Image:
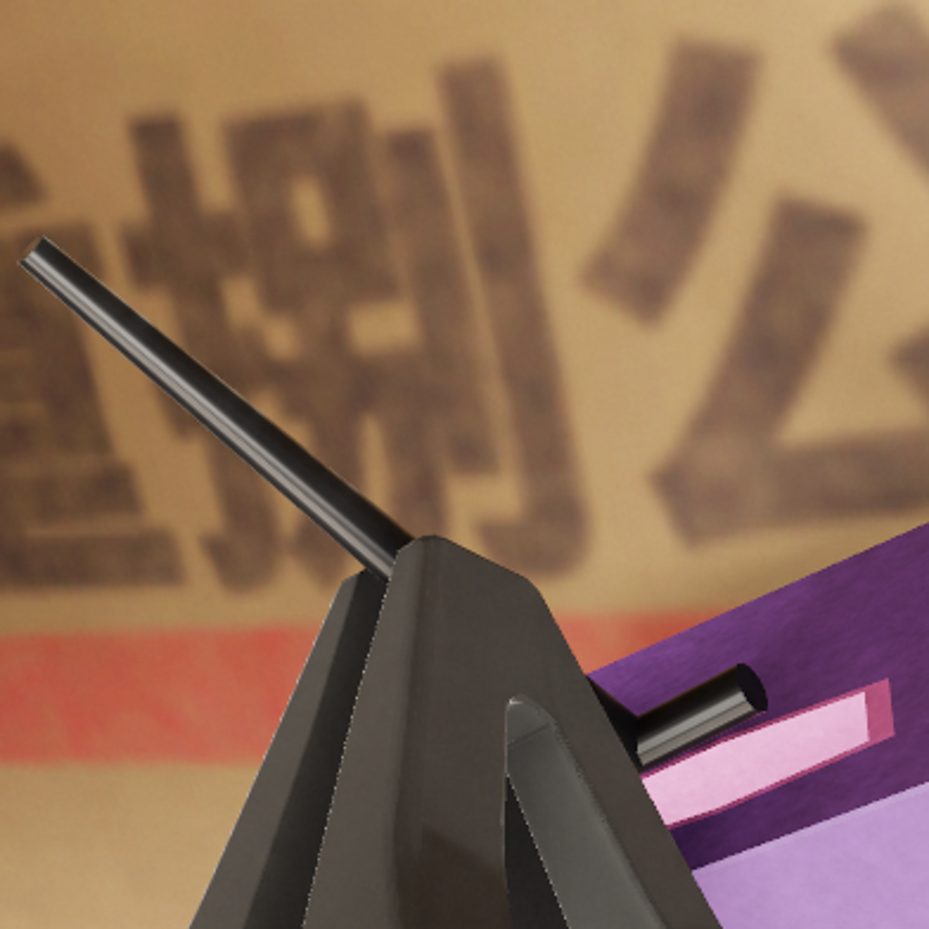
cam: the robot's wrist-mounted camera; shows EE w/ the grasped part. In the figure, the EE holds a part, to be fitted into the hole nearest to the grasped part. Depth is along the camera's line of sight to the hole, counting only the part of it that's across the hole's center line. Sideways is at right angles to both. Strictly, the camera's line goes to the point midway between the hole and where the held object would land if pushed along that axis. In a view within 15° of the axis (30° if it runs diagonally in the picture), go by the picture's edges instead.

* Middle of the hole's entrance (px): (721, 774)
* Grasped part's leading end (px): (643, 765)
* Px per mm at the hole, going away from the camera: 7.0
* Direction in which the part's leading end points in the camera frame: [0.66, 0.62, 0.42]
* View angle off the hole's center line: 52°
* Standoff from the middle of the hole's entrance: 0.0029 m
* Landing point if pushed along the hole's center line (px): (661, 785)
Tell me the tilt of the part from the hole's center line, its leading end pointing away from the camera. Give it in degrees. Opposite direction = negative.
1
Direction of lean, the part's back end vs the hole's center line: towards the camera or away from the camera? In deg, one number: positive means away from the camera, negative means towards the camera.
-1
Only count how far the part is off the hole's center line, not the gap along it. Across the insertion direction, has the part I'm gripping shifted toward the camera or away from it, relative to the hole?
It has shifted away from the camera.
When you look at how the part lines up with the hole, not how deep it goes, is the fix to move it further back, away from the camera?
No
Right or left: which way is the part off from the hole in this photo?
It's off to the left.
